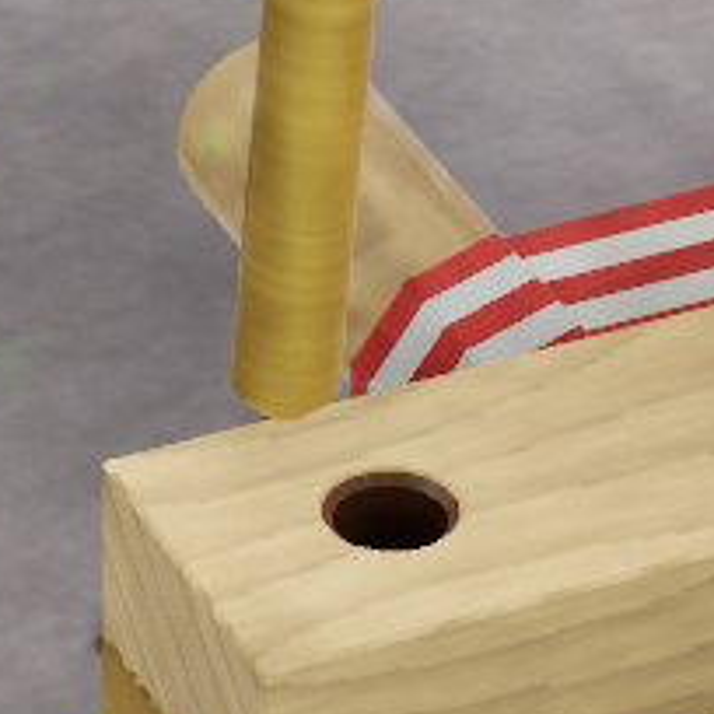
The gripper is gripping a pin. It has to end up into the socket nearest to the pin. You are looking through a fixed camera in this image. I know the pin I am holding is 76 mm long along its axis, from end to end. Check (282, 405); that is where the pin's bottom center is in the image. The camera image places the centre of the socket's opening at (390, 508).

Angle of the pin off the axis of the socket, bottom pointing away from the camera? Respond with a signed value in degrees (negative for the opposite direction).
-4

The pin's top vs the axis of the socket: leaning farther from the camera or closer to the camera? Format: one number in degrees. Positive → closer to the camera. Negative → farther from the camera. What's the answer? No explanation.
-4

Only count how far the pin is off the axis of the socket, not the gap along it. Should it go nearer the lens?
No

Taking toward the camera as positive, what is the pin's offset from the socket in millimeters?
5.6 mm
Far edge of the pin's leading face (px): (283, 377)
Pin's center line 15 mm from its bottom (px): (304, 165)
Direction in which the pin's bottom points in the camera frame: [-0.05, 0.86, 0.51]
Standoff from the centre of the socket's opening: 10.8 mm
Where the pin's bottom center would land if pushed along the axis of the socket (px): (280, 565)
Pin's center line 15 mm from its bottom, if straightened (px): (286, 174)
